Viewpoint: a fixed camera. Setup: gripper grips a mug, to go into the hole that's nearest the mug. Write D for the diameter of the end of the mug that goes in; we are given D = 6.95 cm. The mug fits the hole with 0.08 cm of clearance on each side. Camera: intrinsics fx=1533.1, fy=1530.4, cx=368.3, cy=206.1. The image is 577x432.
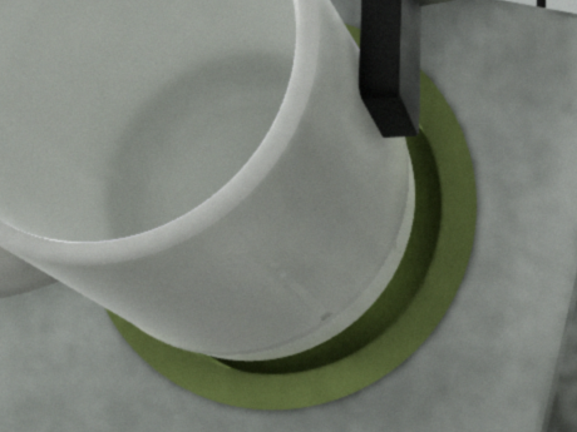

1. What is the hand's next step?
Tilt the mug's back end 4 degrees right and 7 degrees toward the bottom of the picture, pivoting on its leading end. Shift the mug 2 mm right and 1 mm toward the top of the picture. Then push it straight in.
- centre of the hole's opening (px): [276, 207]
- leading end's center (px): [261, 207]
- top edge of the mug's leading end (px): [268, 60]
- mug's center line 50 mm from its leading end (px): [181, 127]
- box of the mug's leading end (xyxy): [113, 61, 416, 361]
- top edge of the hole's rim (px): [277, 47]
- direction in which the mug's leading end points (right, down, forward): [0.22, 0.29, 0.93]
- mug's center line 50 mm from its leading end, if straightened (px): [198, 158]
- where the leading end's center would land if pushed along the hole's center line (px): [268, 212]
